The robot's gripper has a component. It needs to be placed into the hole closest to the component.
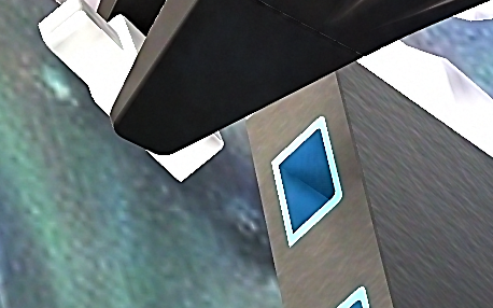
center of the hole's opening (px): (306, 179)
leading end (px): (194, 138)
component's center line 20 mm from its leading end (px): (113, 61)
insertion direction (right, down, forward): [0.68, 0.50, 0.53]
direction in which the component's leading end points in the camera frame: [0.56, 0.60, 0.57]
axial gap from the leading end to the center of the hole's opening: 22.2 mm
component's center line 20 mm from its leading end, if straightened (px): (98, 74)
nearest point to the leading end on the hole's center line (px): (205, 111)
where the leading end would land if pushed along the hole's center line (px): (296, 206)
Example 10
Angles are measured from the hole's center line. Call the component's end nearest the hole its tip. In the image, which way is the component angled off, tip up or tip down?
Tip down
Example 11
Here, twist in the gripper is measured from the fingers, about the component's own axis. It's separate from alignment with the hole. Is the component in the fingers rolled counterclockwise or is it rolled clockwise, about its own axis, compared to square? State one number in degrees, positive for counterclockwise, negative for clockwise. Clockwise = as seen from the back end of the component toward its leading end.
-0.9
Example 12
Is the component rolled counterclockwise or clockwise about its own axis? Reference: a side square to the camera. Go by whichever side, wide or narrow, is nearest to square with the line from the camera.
clockwise
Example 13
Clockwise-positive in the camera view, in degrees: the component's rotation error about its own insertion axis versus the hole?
-7.3°
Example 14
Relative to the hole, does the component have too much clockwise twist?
No.
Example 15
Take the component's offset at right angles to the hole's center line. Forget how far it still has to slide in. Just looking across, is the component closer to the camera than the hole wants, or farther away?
closer
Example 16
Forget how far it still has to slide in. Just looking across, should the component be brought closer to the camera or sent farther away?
farther away
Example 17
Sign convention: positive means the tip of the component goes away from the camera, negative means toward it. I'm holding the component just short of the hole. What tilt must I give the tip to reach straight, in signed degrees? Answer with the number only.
-3.6
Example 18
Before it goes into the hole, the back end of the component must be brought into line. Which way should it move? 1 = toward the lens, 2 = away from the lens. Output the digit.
2
